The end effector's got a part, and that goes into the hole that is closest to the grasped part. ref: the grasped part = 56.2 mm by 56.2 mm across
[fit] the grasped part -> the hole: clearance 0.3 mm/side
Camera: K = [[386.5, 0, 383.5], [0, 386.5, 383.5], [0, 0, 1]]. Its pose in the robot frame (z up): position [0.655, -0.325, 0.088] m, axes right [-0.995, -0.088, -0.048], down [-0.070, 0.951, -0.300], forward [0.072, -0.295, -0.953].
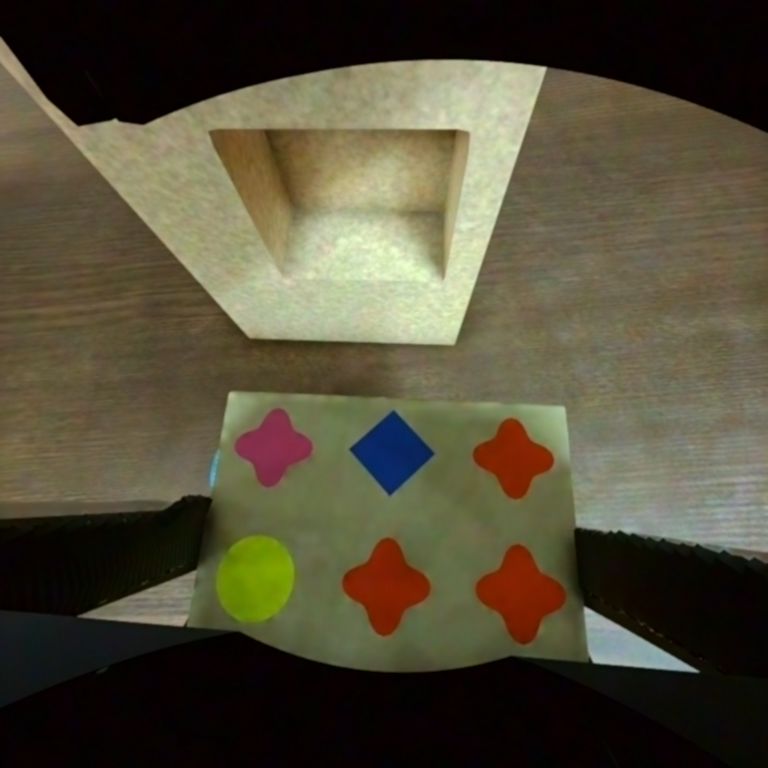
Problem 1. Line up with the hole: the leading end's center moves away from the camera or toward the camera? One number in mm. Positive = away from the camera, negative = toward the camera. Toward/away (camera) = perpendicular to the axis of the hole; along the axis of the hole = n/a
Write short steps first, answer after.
Leading end at (394, 427), hole at (352, 223)
Gap along the axis ≈ 56.9 mm
Pushed straight in, it lands at (404, 222)
Its miss has a component of 5.1 px toward the camera
Scale that way ≈ 2.5 px/mm
Offset = 5.1 / 2.5 = 2.0 mm
=> 2.0
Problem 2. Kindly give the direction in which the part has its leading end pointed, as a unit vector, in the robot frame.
[0.03, -1.00, -0.01]
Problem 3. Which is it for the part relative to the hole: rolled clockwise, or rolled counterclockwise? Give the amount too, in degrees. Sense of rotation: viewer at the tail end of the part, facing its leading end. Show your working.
Across its leading end, its midline runs from (276, 420) to (515, 433)
Matched to the hole, that would run from (277, 421) to (516, 432)
So it's rolled about 1° clockwise
=> Clockwise, 1 deg
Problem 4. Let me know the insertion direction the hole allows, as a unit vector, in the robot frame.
[0.03, -1.00, 0.00]
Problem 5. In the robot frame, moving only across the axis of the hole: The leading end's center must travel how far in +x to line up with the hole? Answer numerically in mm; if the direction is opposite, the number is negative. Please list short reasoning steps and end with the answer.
Move right ≈ -14.2 mm, along [-0.99, -0.03, -0.11]
Move away from the camera ≈ 2.0 mm, along [0.11, 0.00, -0.99]
x: -14.2 × -0.99 + 2.0 × 0.11 = 14.3 mm
=> 14.3
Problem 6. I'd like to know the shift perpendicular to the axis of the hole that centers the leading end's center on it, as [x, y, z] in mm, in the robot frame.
[14.3, 0.5, -0.5]
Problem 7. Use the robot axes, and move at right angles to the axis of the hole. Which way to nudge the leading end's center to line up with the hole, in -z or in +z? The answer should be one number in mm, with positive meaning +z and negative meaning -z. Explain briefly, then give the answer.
Move right ≈ -14.2 mm, along [-0.99, -0.03, -0.11]
Move away from the camera ≈ 2.0 mm, along [0.11, 0.00, -0.99]
z: -14.2 × -0.11 + 2.0 × -0.99 = -0.4 mm
=> -0.4
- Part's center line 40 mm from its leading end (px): (385, 624)
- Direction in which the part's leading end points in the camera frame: [0.06, -0.95, 0.31]
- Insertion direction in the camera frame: [0.05, -0.95, 0.30]
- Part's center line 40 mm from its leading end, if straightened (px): (385, 623)
